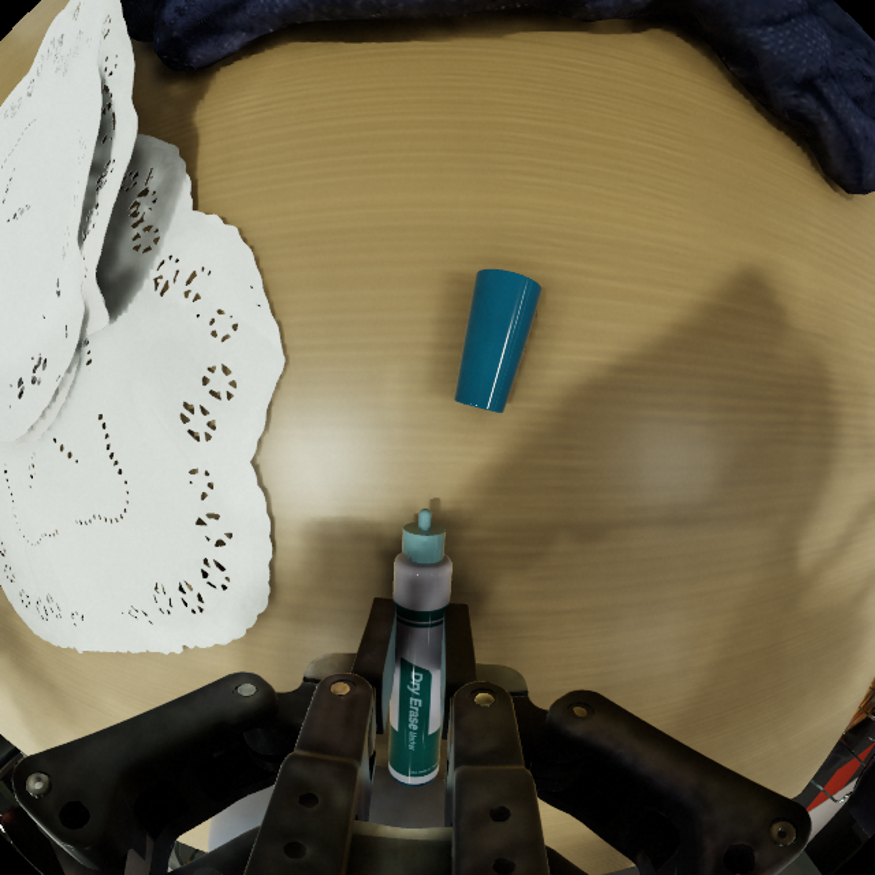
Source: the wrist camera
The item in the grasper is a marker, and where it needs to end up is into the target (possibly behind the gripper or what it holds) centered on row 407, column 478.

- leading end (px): (425, 508)
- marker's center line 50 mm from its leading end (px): (418, 657)
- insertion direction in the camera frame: [0.24, -0.96, -0.12]
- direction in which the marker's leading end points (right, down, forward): [0.06, -0.99, -0.10]
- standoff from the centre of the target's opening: 30 mm
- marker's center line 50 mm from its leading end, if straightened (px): (388, 652)
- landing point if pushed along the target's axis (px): (452, 400)
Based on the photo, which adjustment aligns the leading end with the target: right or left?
right
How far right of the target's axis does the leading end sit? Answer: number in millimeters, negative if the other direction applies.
-7
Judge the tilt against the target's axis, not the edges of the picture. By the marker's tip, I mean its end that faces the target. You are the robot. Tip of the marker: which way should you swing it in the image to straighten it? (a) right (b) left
a
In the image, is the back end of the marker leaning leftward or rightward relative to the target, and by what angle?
Rightward, 11°
